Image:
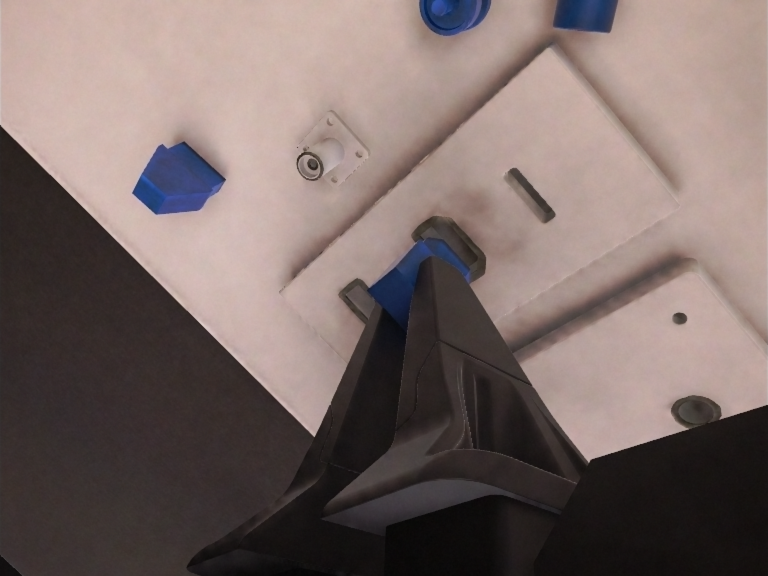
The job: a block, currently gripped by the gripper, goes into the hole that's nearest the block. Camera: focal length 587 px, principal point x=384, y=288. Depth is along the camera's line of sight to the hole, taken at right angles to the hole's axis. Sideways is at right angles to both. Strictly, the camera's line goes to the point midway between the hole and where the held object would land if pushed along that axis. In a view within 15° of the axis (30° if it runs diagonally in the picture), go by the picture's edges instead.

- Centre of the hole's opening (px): x=452, y=250
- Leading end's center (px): x=446, y=262
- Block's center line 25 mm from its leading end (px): x=410, y=309
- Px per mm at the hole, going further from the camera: 3.0
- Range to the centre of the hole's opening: 17.2 cm
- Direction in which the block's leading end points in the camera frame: [0.44, -0.49, 0.75]
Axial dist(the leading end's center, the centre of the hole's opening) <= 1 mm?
No
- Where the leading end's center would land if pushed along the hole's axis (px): x=454, y=249
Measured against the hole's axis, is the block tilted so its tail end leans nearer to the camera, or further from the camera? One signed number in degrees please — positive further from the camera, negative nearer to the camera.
3.9
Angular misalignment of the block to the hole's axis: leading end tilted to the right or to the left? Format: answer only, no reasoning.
Right
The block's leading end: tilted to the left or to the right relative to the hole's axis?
Right
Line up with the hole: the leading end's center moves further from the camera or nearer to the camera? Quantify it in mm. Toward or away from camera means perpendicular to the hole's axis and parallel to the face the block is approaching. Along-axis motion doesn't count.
Further, 0.5 mm
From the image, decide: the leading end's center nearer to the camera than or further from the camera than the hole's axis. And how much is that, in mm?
Nearer, 0.5 mm
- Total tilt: 5.6 deg
